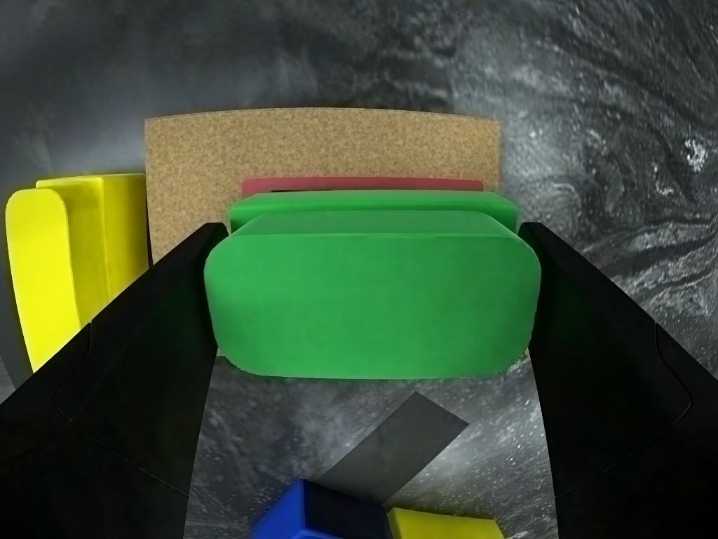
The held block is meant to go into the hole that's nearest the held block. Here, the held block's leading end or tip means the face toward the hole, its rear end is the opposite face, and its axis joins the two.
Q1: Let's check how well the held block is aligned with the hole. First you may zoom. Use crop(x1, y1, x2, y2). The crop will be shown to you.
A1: crop(160, 20, 530, 390)
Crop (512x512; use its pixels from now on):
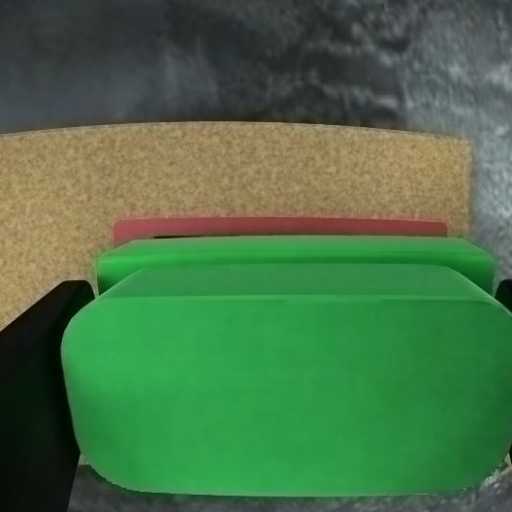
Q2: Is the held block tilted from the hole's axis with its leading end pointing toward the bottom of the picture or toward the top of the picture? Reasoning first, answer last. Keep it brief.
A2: Leading end at [296, 317]
30 mm back along its center line: [294, 380]
If it were straight, that would be at [336, 364]
The difference has a component of 14.5 px toward the bottom of the picture
At about 6.91 px/mm, that's 14.5 / 6.91 = 2.1 mm
Its rear end leans asin(2.1 / 30) = 4° that way, so its leading end points toward the top of the picture
=> Up
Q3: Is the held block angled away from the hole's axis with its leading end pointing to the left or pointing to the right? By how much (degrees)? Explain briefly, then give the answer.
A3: Leading end at [296, 317]
30 mm back along its center line: [294, 380]
If it were straight, that would be at [336, 364]
The difference has a component of 40.8 px to the left
At about 7.13 px/mm, that's 40.8 / 7.13 = 5.7 mm
Its rear end leans asin(5.7 / 30) = 11° that way, so its leading end points to the right
=> Right, 11 degrees
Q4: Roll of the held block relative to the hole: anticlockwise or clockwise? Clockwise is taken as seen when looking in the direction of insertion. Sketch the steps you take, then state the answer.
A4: Across its leading end, its midline runs from [136, 318] to [457, 317]
Matched to the hole, that would run from [135, 313] to [456, 322]
So it's rolled about 2° anticlockwise
=> Anticlockwise
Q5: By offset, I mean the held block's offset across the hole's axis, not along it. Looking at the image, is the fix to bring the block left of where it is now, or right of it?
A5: The fix is to bring it right.
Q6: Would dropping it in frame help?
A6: Yes
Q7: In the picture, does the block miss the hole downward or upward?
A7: It misses upward in the picture.
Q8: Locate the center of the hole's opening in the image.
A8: [288, 304]
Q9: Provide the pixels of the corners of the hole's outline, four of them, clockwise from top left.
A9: [147, 236], [419, 237], [410, 365], [153, 375]
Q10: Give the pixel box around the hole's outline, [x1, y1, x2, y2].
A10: [147, 236, 419, 375]
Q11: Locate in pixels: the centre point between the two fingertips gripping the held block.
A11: [287, 303]
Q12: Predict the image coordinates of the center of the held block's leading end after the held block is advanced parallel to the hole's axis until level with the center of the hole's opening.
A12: [278, 295]
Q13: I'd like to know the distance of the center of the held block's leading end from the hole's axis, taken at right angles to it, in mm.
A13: 3.2 mm
